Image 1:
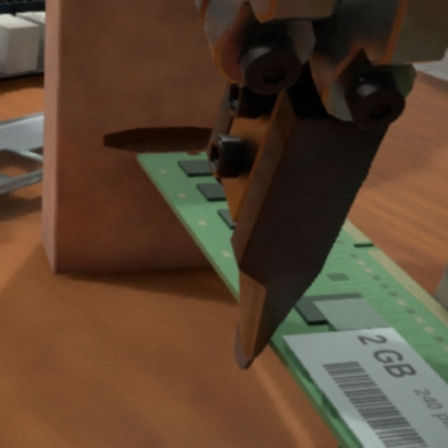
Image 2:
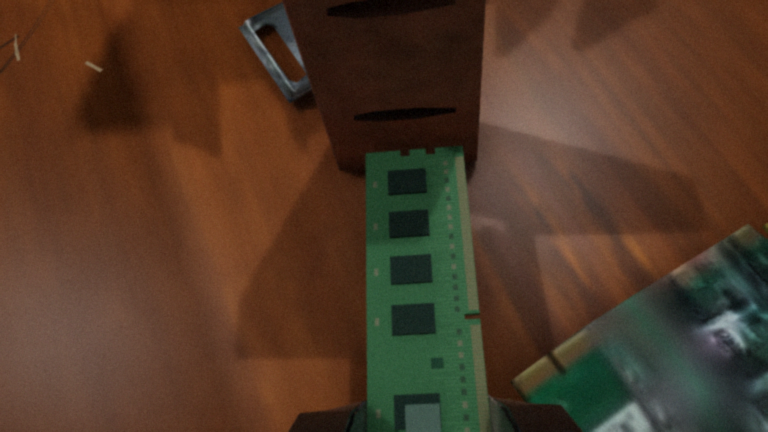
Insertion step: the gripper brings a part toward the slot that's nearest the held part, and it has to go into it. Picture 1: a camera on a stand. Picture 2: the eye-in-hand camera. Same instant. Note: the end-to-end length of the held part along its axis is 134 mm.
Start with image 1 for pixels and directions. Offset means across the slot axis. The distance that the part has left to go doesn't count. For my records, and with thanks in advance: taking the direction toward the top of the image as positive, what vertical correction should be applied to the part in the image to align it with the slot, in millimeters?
-1.8 mm

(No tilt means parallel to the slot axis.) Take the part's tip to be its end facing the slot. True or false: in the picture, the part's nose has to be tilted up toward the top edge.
True

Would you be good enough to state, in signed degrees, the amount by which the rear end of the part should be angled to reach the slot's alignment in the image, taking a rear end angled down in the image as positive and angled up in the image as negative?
+3.2°

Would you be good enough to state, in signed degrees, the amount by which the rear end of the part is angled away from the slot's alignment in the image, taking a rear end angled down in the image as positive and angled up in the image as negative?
-3.2°

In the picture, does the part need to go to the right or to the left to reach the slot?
It needs to go to the left.

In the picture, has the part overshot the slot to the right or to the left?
It has overshot to the right.
